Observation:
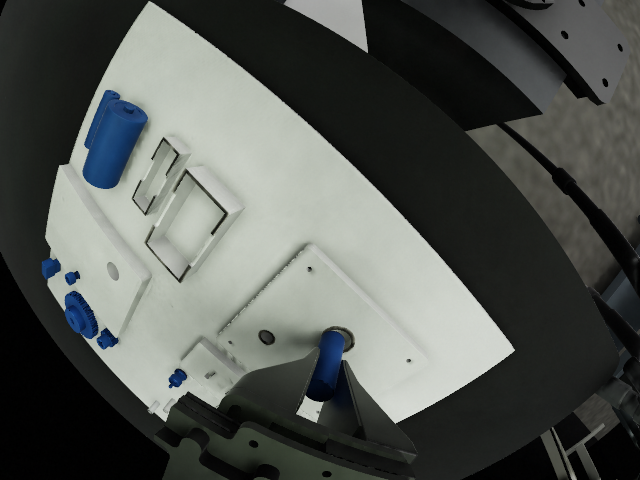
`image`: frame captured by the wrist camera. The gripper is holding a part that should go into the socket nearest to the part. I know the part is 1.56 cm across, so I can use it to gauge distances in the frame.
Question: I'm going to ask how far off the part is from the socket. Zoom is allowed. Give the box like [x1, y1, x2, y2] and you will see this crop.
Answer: [270, 310, 390, 430]
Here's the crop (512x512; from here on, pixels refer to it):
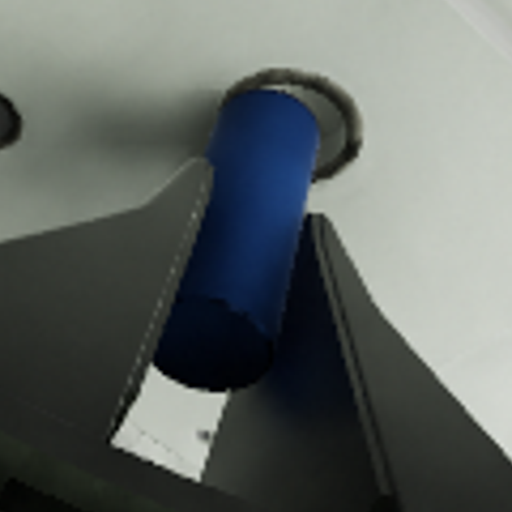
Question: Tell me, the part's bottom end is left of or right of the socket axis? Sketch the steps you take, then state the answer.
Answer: Leading end at (267,131), socket at (290,130)
Gap along the axis ≈ 1.7 mm
Pushed straight in, it lands at (269,124)
Its miss has a component of 21.4 px left
Scale that way ≈ 6.64 px/mm
Offset = 21.4 / 6.64 = 3.2 mm
So: left
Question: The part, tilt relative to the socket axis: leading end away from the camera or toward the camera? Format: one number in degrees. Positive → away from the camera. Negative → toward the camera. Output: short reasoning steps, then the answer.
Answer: If it were straight, the part would be seen about 38° from end-on
It's seen about 33° from end-on
Its back end leans 38 - 33 = 5° toward the camera, so its leading end points away from the camera
So: 5
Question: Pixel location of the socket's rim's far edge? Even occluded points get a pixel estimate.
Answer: (278,172)
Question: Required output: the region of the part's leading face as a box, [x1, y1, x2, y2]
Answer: [216, 86, 320, 173]
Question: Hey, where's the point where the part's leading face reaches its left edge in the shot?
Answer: (216,118)
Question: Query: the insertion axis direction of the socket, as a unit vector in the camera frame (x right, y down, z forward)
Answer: [0.20, -0.29, 0.94]
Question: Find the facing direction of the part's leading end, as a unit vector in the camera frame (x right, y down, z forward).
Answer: [0.18, -0.21, 0.96]
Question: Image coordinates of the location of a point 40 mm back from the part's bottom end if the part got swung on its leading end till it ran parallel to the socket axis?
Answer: (215,319)
